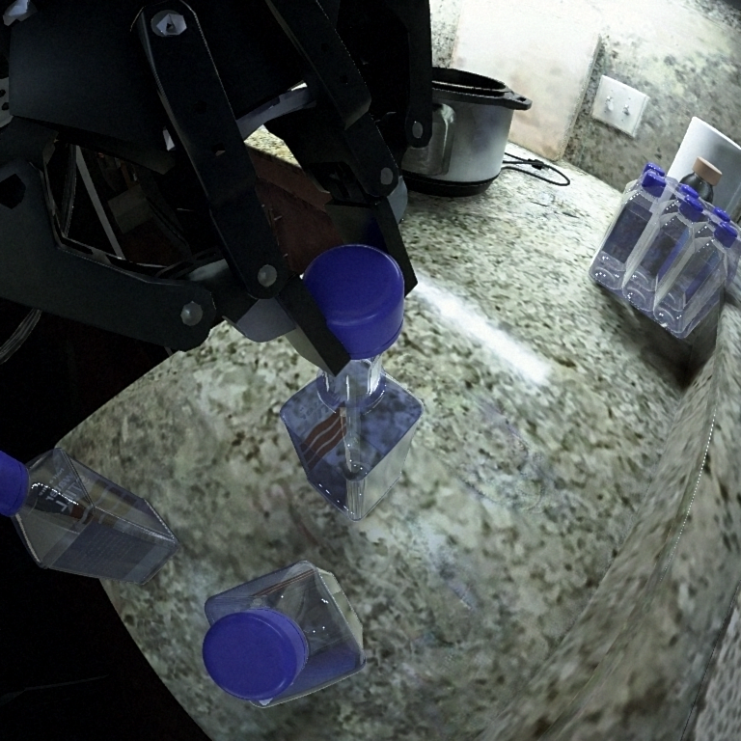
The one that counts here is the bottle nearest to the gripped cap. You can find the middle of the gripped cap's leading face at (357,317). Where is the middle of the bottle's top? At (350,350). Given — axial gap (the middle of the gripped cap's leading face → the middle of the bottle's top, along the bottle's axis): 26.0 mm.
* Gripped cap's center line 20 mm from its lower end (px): (351,283)
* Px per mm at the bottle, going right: 2.5
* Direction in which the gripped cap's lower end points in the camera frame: [0.06, 0.38, 0.92]
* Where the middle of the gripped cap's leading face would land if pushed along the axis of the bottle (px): (357,361)
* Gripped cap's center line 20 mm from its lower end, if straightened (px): (357,273)
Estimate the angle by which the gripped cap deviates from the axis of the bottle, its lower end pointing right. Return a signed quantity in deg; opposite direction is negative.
6
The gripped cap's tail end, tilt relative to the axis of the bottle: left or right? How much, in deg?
Left, 6 degrees
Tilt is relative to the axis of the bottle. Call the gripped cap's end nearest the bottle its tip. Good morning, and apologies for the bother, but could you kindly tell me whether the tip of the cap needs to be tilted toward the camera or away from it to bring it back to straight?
Toward
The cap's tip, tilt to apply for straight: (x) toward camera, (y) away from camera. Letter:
x
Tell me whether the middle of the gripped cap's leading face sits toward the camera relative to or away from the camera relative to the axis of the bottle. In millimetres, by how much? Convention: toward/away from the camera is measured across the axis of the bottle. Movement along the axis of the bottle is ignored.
Toward, 5.7 mm
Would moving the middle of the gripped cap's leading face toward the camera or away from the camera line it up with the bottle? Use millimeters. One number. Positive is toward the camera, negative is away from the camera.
-5.7
